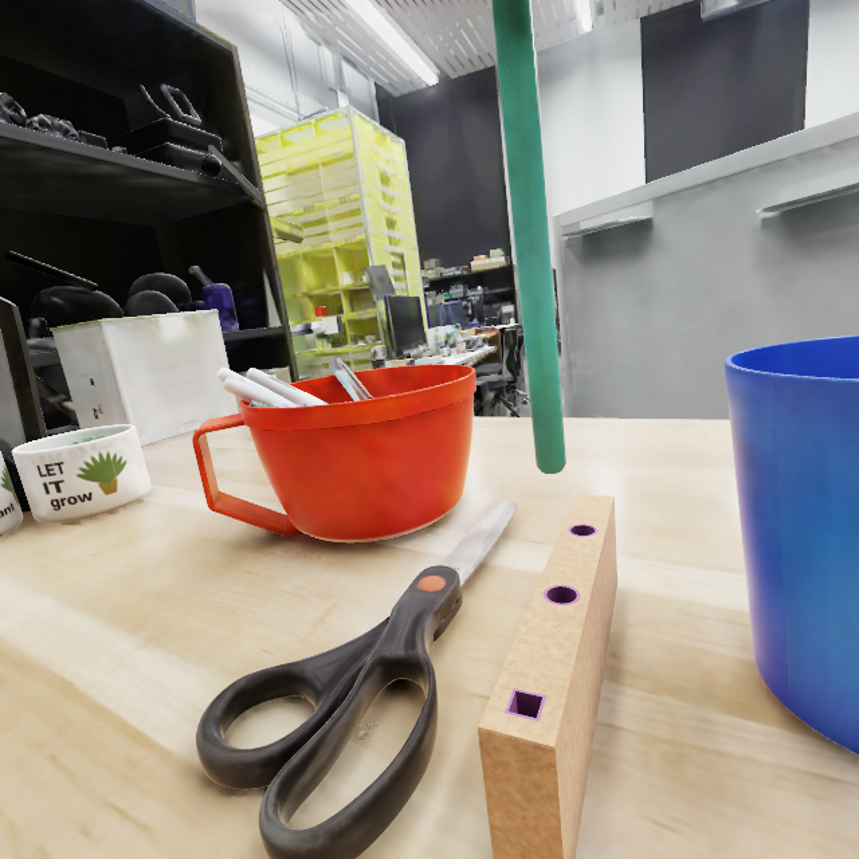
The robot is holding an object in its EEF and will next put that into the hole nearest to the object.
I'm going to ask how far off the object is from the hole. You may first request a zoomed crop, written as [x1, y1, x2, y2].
[360, 300, 680, 620]
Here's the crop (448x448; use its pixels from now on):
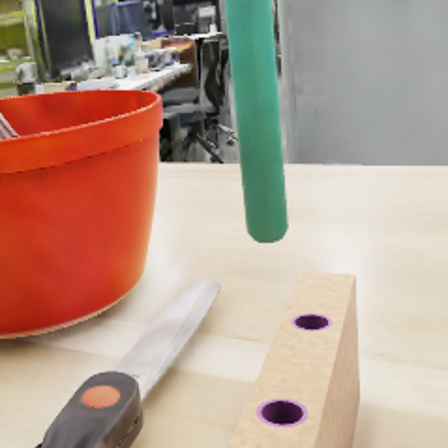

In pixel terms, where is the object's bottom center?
(268, 237)

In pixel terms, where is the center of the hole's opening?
(282, 412)

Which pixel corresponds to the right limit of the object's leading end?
(288, 235)

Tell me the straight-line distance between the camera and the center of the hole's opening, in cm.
14.7 cm

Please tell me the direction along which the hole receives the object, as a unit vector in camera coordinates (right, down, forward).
[0.12, 0.96, 0.23]

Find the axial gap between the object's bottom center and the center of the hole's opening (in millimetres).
37.1

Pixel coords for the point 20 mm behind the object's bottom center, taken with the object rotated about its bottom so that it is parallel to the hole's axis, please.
(260, 126)

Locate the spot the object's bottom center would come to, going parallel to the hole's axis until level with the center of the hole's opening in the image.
(280, 420)

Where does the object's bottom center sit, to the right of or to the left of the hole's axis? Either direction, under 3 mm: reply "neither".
neither

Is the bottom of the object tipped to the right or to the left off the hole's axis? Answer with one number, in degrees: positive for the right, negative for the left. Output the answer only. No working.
0.9

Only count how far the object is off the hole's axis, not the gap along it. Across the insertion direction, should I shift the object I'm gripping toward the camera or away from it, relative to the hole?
I should shift it away from the camera.

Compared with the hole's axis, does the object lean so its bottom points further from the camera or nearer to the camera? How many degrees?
3.7 degrees further
